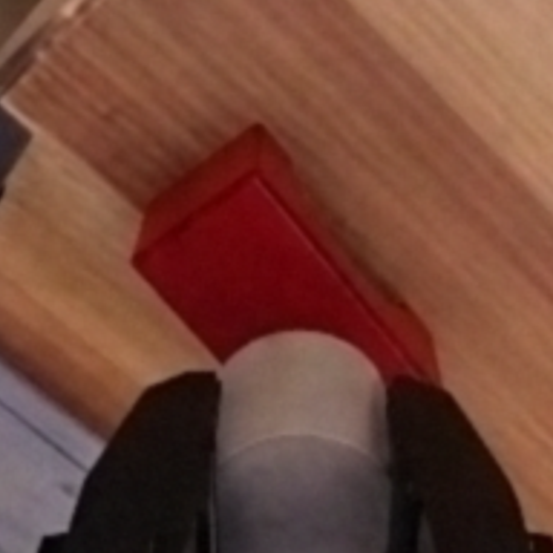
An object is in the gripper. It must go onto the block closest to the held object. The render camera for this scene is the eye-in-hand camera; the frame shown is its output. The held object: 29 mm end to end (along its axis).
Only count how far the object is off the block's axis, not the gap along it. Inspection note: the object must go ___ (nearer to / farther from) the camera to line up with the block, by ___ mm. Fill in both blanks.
Farther from, 2 mm

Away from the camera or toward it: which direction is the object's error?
Toward the camera.
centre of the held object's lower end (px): [298, 406]
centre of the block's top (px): [294, 337]
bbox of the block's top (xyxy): [125, 167, 451, 484]
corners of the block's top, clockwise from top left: [125, 264], [256, 167], [451, 407], [326, 484]
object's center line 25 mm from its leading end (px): [299, 500]
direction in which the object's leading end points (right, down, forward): [0.02, -0.51, 0.86]
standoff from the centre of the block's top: 28 mm
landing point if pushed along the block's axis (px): [297, 326]
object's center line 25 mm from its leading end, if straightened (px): [300, 498]
